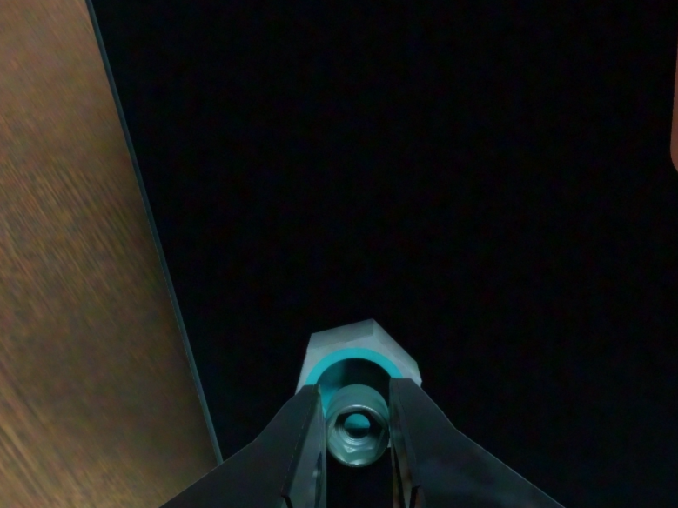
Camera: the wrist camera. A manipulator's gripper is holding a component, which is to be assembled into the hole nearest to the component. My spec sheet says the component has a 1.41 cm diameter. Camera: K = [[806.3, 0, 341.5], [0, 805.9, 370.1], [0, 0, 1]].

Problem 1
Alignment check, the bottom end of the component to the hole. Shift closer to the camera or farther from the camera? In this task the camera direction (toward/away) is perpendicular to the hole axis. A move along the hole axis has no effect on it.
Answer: closer
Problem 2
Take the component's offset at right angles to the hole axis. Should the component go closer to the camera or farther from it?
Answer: Closer
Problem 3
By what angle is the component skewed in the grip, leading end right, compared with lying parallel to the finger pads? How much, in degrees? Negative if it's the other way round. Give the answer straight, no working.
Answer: -1
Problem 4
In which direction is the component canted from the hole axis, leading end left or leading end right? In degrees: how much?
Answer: 0°
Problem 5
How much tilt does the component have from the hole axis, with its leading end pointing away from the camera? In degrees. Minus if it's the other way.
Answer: 4
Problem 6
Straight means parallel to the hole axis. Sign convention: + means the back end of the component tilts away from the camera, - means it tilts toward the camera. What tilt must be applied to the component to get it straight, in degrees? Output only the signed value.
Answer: +4
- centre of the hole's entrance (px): (355, 398)
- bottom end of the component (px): (357, 414)
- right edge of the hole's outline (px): (397, 399)
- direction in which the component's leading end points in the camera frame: [0.02, -0.19, 0.98]
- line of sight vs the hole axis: 16°
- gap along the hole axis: 1.4 mm
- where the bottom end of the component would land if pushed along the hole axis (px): (357, 412)
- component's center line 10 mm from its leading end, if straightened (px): (356, 428)
